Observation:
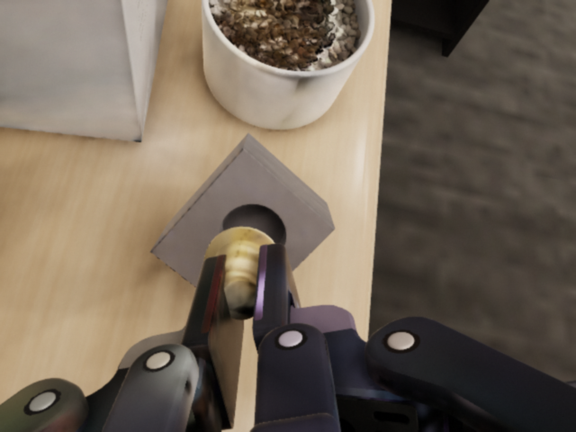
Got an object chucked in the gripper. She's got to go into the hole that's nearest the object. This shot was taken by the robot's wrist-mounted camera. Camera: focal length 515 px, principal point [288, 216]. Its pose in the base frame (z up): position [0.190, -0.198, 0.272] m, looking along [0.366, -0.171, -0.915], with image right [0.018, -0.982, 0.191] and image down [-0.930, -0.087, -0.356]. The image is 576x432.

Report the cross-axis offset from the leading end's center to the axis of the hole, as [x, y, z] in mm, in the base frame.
[-5.3, -1.6, -4.2]

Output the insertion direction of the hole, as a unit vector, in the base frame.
[0.64, -0.12, -0.76]

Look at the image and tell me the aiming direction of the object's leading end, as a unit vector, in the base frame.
[0.62, -0.12, -0.78]

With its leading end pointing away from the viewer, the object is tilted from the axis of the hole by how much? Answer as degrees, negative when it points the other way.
1

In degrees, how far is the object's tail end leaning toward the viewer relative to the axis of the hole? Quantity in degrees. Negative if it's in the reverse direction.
1

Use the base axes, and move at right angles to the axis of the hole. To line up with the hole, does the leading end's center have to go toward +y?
no

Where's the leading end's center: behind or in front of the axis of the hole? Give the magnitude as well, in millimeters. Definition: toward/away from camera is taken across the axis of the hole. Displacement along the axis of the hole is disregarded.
6.7 mm in front

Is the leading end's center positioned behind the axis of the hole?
no

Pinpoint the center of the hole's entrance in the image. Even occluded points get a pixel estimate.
[252, 236]

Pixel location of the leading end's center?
[242, 263]

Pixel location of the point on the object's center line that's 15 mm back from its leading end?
[239, 286]

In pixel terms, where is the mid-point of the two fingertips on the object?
[252, 285]

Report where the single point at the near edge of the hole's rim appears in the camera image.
[257, 204]

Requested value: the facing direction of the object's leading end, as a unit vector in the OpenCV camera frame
[-0.02, -0.29, 0.96]

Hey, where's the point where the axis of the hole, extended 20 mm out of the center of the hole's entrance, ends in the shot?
[249, 258]

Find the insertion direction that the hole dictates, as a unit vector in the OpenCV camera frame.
[-0.02, -0.31, 0.95]

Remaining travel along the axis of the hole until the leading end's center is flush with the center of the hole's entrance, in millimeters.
40.0 mm

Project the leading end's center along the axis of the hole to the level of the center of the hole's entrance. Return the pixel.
[250, 217]

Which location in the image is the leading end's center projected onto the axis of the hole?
[246, 286]
